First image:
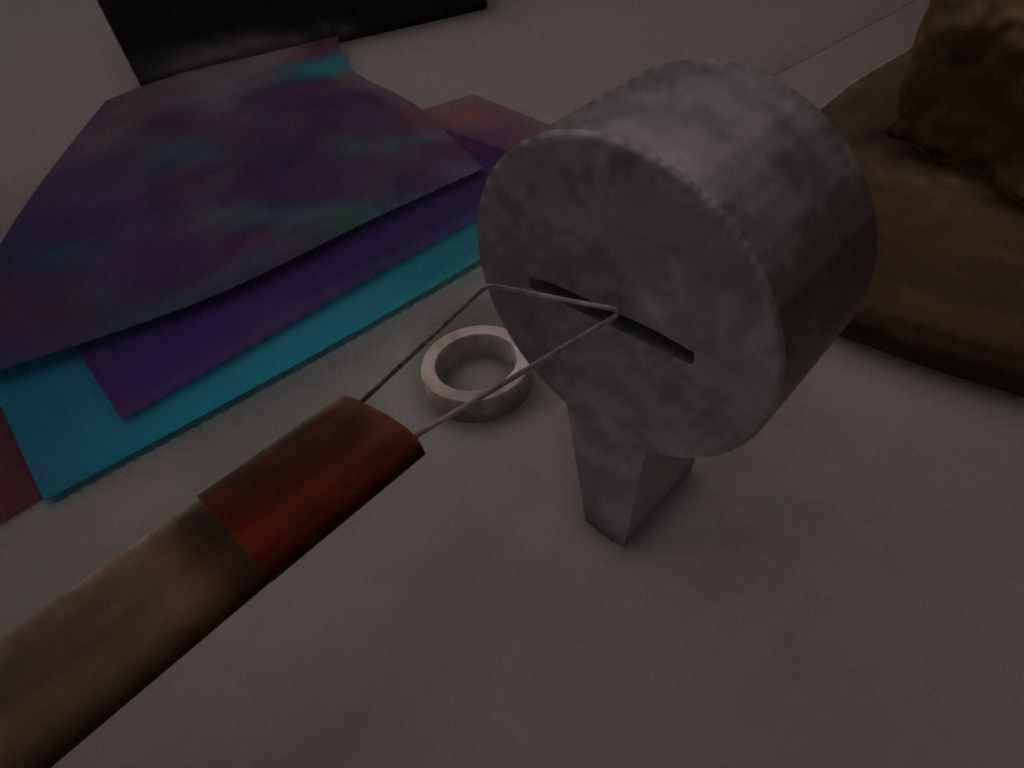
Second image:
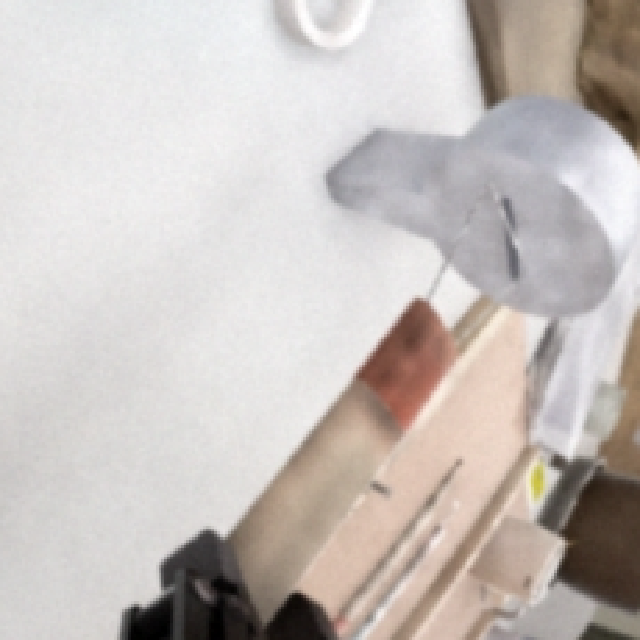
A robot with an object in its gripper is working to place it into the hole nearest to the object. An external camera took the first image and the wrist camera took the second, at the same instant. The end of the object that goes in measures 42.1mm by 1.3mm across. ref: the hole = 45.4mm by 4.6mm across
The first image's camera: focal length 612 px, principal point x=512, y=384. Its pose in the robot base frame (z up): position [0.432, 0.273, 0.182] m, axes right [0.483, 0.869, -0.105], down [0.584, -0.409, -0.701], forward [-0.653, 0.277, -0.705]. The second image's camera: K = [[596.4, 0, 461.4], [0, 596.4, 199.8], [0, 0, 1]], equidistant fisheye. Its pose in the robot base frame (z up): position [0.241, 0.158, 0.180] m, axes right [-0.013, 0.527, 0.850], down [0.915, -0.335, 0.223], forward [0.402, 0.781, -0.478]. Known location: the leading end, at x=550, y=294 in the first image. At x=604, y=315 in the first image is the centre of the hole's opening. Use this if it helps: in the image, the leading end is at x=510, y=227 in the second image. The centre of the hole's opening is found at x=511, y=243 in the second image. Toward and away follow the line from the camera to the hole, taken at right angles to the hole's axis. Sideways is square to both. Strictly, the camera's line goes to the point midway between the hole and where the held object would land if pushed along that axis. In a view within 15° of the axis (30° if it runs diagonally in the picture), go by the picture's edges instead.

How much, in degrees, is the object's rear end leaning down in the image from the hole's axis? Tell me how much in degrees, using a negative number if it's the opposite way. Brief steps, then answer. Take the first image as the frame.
Leading end at x=550, y=294
50 mm back along its center line: x=380, y=427
If it were straight, that would be at x=378, y=426
The difference has a component of 2.0 px down in the image
At about 5.29 px/mm, that's 2.0 / 5.29 = 0.4 mm
Its rear end leans asin(0.4 / 50) = 0° that way
So: 0

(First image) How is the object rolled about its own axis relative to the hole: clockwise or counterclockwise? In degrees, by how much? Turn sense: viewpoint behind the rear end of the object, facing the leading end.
Counterclockwise, 14 degrees

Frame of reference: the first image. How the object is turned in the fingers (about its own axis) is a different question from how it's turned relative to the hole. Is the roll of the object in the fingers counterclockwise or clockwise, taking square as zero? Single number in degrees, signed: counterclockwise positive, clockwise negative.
-8

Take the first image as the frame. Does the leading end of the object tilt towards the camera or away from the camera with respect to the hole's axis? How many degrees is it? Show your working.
If it were straight, the object would be seen about 55° from end-on
It's seen about 54° from end-on
Its rear end leans 55 - 54 = 1° towards the camera, so its leading end points away from the camera
So: Away, 1 degree

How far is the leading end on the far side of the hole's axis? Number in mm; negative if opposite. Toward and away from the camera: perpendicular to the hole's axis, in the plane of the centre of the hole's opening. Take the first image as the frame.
5.8

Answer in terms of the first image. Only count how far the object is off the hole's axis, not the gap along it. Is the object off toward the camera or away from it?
away

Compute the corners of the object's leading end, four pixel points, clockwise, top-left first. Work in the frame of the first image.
x=490, y=281, x=623, y=307, x=624, y=311, x=491, y=284

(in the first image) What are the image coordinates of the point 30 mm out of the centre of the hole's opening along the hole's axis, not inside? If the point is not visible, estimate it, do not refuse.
x=512, y=392

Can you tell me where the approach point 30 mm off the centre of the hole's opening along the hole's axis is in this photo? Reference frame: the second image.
x=471, y=299

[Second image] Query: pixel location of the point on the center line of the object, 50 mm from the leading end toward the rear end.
x=435, y=330

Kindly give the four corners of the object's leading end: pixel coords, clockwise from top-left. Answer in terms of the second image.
x=489, y=180, x=492, y=180, x=528, y=269, x=526, y=269

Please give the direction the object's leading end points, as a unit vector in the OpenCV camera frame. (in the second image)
[0.50, -0.61, 0.62]

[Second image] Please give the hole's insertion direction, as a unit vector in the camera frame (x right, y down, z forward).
[0.51, -0.60, 0.62]

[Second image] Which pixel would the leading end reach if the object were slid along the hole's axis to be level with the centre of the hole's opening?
x=515, y=220

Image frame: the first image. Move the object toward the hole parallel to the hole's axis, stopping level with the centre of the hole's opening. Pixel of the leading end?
x=561, y=286

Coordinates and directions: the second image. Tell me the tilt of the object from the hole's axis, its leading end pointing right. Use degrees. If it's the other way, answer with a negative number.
0
